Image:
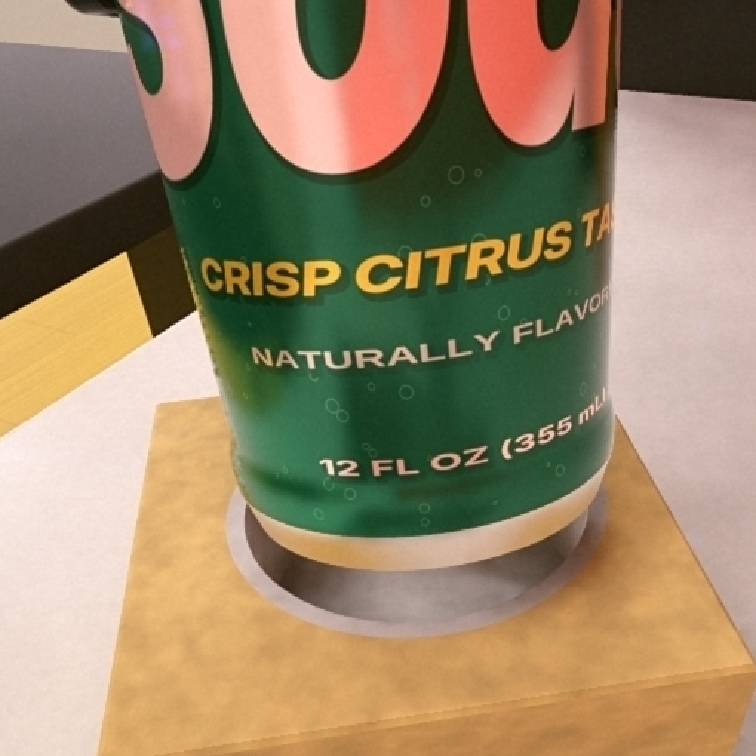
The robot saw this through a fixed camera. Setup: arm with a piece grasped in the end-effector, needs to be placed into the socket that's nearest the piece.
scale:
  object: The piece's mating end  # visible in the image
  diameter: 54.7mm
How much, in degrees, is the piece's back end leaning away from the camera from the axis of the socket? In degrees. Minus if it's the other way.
12
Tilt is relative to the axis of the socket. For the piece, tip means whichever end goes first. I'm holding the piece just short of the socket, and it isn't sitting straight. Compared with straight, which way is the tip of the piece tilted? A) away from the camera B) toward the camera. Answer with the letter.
B
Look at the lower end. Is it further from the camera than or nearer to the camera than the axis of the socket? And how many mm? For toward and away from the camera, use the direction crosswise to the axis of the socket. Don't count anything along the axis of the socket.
Nearer, 7 mm
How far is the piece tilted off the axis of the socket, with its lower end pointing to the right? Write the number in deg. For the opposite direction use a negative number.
2
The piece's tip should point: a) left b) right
a
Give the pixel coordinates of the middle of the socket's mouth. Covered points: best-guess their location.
[415, 496]
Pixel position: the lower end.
[427, 481]
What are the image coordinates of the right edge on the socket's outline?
[585, 483]
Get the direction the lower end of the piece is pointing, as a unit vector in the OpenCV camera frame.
[0.11, 0.85, 0.52]
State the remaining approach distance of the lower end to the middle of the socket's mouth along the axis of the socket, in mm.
8 mm
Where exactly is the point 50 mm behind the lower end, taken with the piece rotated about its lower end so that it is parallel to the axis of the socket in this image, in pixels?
[401, 115]
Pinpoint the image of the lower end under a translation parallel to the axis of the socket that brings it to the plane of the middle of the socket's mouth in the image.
[430, 524]
